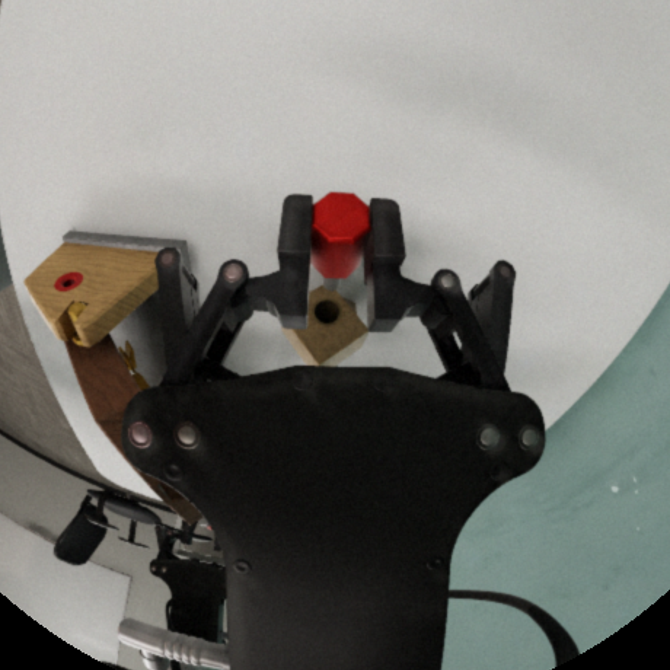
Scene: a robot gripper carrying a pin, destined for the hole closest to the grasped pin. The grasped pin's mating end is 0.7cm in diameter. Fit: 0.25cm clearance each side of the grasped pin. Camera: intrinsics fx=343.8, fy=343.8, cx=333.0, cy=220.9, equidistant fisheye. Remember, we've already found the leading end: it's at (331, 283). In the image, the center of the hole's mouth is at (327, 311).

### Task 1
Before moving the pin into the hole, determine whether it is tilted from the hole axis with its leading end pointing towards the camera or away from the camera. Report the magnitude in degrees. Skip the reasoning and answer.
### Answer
Away, 9°
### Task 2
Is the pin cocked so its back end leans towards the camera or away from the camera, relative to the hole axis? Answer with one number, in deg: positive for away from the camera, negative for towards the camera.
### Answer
-9
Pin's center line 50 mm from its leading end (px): (340, 223)
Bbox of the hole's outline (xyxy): [314, 300, 339, 323]
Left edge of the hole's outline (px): (314, 309)
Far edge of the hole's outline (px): (328, 300)
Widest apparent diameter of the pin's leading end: 17 px
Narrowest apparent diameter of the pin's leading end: 16 px
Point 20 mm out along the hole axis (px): (330, 292)
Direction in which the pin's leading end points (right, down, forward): [-0.06, 0.49, 0.87]
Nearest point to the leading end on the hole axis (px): (331, 283)
